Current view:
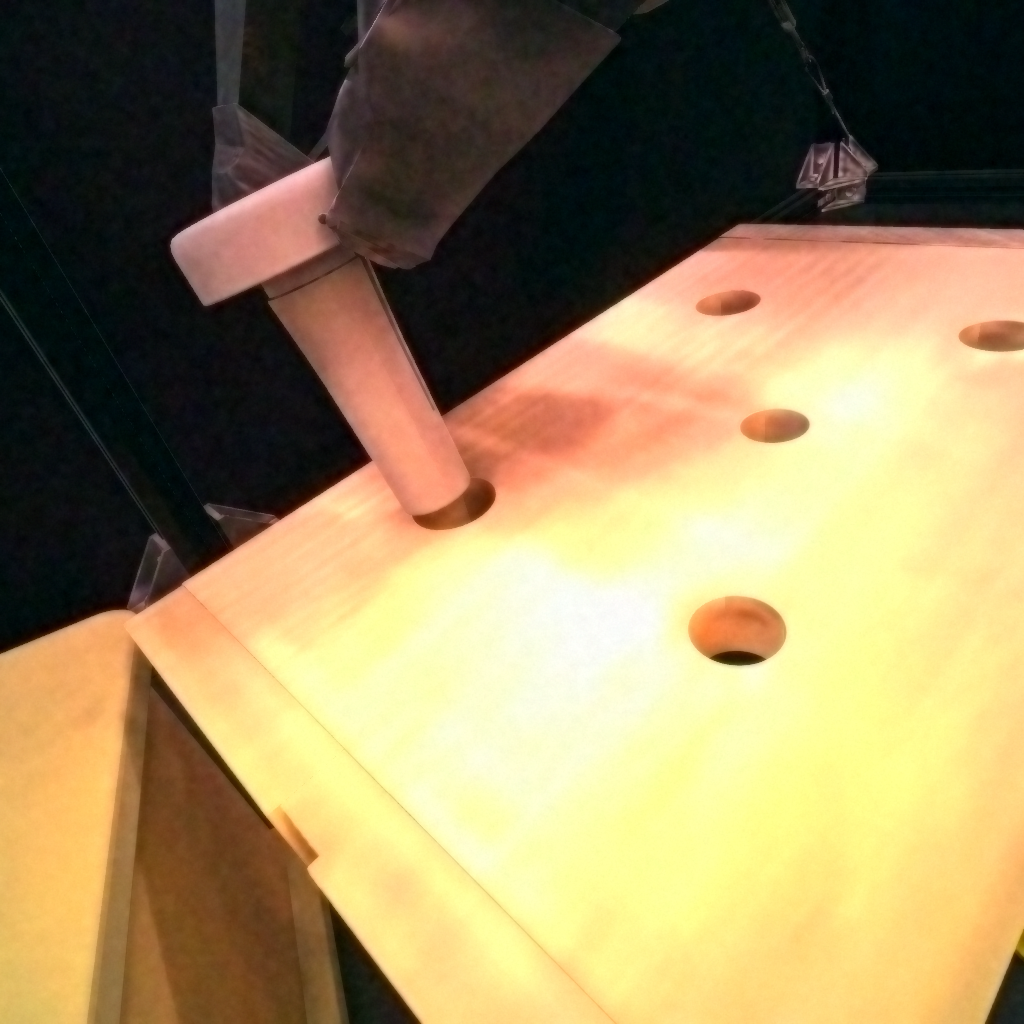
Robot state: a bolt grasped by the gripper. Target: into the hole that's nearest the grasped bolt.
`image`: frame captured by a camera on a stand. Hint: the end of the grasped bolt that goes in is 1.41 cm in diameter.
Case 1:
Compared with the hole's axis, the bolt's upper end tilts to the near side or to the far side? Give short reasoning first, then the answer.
If it were straight, the bolt would be seen about 58° from end-on
It's seen about 66° from end-on
Its upper end leans 66 - 58 = 8° to the far side, so its leading end points to the near side
So: Far side
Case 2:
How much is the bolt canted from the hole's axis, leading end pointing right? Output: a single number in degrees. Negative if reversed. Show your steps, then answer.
Leading end at (437, 494)
50 mm back along its center line: (290, 229)
If it were straight, that would be at (338, 215)
The difference has a component of 52.4 px left
At about 6.84 px/mm, that's 52.4 / 6.84 = 7.7 mm
Its upper end leans asin(7.7 / 50) = 9° that way, so its leading end points right
So: 9
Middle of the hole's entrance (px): (453, 502)
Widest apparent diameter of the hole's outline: 87 px
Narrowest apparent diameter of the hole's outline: 47 px
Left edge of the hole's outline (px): (412, 516)
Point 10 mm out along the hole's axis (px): (438, 458)
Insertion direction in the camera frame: [0.22, 0.78, 0.58]
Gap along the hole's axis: 3.3 mm
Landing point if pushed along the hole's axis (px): (442, 508)
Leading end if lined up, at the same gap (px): (448, 488)
